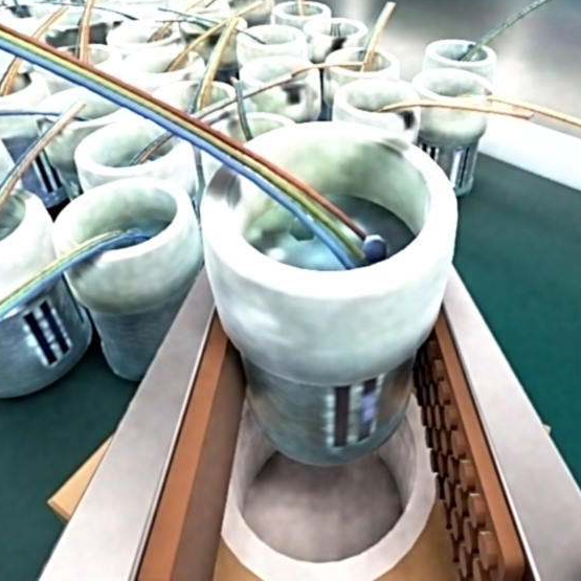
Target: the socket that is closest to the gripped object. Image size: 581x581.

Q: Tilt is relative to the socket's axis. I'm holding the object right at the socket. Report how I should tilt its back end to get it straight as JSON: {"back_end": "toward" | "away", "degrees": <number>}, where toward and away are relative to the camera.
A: {"back_end": "away", "degrees": 5}
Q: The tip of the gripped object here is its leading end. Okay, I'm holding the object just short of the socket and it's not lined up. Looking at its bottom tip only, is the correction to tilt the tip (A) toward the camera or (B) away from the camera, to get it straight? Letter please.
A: A
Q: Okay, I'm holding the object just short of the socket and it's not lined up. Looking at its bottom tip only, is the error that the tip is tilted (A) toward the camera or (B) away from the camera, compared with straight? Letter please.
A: B
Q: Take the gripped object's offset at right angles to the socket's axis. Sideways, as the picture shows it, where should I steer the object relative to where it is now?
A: Further left
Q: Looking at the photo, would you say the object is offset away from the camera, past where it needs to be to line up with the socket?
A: Yes
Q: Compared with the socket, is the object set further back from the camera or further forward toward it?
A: Further back
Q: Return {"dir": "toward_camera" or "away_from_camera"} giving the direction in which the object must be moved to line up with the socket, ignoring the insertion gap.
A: {"dir": "toward_camera"}
